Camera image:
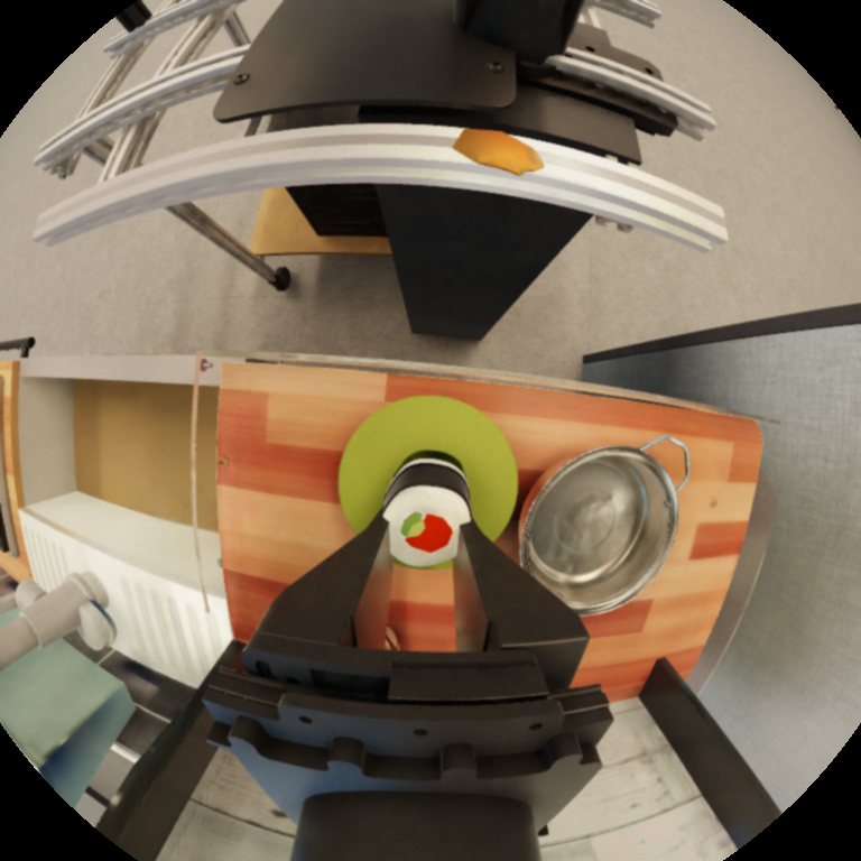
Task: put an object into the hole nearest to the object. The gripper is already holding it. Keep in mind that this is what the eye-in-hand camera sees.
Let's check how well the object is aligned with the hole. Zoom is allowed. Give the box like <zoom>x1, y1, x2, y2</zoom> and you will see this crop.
<zoom>380, 410, 520, 550</zoom>
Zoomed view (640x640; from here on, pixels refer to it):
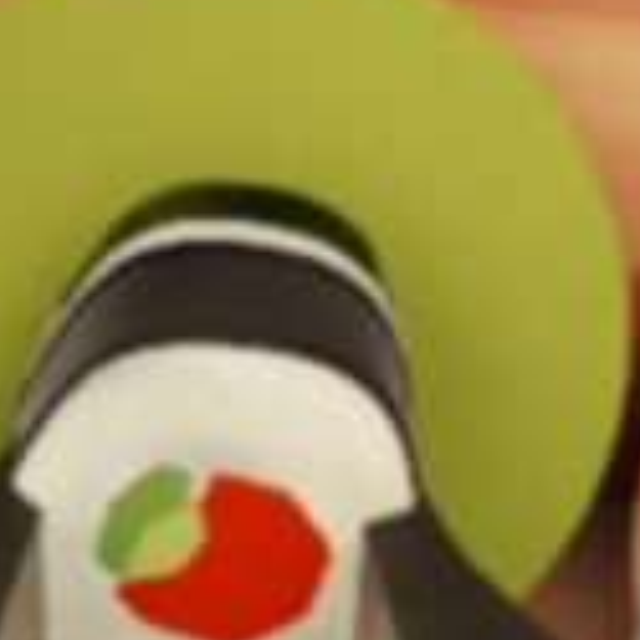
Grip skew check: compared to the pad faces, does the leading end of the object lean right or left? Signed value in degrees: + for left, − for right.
-1
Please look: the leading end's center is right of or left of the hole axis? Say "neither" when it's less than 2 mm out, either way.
neither
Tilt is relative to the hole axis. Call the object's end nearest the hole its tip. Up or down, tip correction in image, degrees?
Down 10°
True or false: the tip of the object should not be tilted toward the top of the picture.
True
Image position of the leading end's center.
(215, 383)
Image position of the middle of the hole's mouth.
(220, 355)
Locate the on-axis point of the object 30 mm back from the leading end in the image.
(202, 552)
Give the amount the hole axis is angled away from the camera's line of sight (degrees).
14°
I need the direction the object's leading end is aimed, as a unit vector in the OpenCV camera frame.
[0.02, -0.26, 0.97]
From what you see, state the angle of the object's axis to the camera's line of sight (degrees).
25°
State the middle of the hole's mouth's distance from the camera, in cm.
16.2 cm
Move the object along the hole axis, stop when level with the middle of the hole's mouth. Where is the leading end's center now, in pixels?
(215, 353)
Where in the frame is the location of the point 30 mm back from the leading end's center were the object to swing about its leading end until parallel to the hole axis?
(214, 487)
